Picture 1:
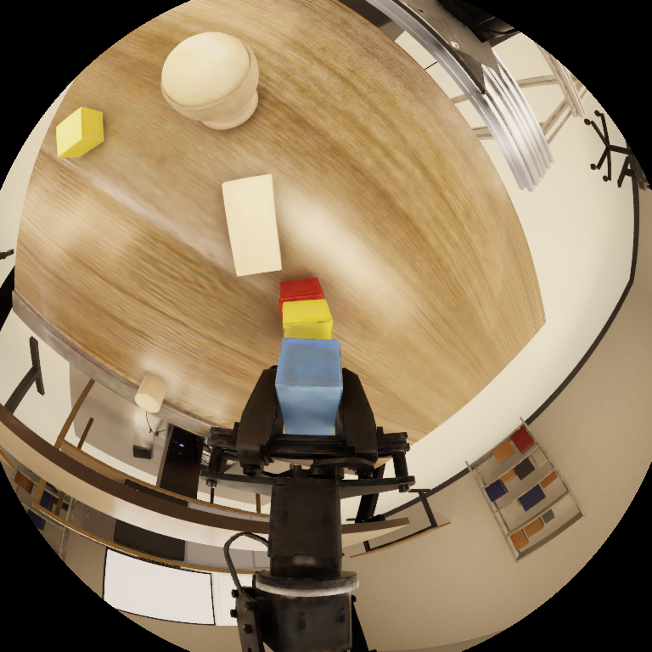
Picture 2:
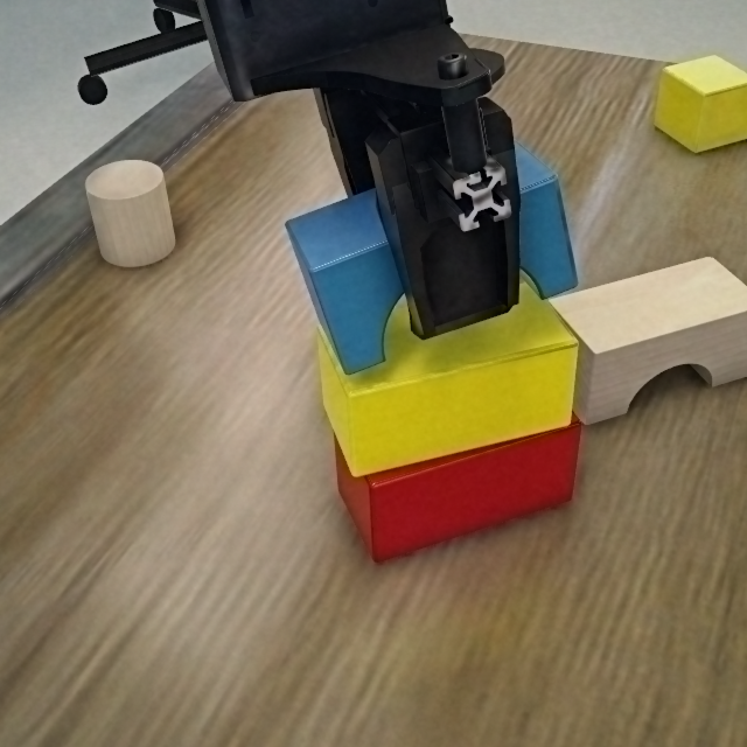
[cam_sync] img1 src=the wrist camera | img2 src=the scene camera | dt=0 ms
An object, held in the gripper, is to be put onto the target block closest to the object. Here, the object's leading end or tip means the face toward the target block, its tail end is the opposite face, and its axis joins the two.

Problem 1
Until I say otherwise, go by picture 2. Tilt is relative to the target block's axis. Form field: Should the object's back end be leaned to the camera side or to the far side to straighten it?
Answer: The back end should be leaned 5.2° to the camera side.
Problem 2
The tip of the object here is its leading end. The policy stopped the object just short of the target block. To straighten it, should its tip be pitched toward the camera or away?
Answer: Its tip should be pitched away from the camera.
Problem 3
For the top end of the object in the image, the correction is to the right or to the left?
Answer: right
